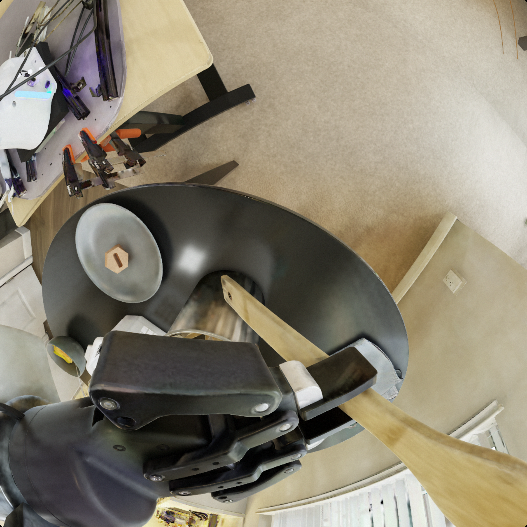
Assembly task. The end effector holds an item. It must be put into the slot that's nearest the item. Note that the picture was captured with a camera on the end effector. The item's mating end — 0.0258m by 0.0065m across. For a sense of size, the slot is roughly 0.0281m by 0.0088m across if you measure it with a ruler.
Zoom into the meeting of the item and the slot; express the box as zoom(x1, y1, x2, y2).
zoom(80, 140, 400, 460)
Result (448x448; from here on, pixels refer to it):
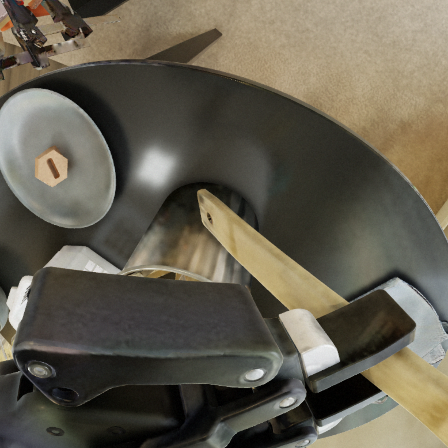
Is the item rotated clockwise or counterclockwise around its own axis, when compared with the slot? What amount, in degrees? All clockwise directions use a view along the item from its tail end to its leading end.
11° clockwise
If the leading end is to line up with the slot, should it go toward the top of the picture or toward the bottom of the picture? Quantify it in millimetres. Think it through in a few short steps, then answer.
Leading end at [202, 205], slot at [53, 168]
Gap along the axis ≈ 282.4 mm
Pushed straight in, it lands at [52, 167]
Its miss has a component of 0.4 px toward the top of the picture
Scale that way ≈ 0.8 px/mm
Offset = 0.4 / 0.8 = 0.5 mm
=> 0.5 mm down
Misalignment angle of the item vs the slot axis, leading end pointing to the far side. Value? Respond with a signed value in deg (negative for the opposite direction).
+17
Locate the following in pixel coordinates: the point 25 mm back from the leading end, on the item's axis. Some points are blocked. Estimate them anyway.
[218, 221]
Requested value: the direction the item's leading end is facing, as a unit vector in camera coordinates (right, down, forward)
[-0.49, -0.29, 0.82]
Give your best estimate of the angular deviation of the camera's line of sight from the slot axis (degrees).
20
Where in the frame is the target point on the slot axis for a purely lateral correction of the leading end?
[203, 206]
